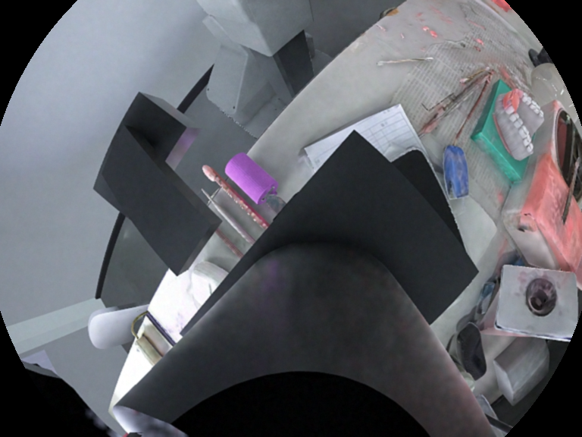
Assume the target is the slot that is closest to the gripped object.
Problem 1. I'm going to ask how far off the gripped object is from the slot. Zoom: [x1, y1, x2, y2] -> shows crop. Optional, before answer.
[210, 150, 310, 250]
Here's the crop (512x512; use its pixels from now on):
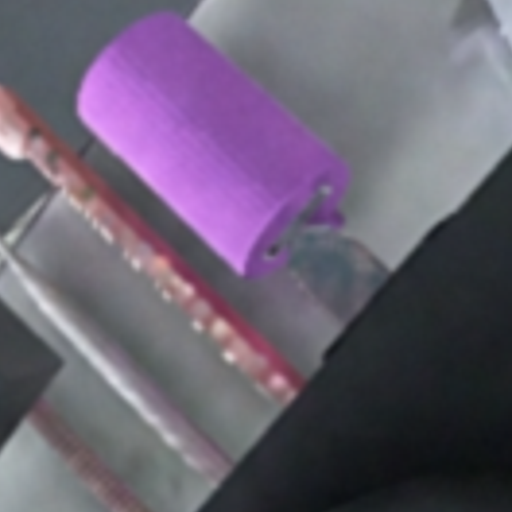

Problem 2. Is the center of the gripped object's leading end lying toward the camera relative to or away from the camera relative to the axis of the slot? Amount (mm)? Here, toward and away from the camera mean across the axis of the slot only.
Unclear from this view: somewhere between 11.0 mm toward and 1.0 mm toward. A closer look or another angle would help.

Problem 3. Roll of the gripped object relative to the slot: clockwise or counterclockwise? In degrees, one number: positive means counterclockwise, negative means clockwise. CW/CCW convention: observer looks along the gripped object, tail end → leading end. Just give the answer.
-9
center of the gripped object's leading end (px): (295, 233)
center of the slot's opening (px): (297, 222)
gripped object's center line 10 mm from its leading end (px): (340, 275)
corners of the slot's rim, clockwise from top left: (321, 187), (331, 190), (275, 256), (264, 255)
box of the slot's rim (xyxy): [264, 187, 331, 256]
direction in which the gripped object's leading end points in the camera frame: [-0.72, -0.68, 0.14]
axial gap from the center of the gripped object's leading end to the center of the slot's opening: 2.5 mm
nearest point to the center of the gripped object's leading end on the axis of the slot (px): (308, 232)
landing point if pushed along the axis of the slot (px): (284, 223)
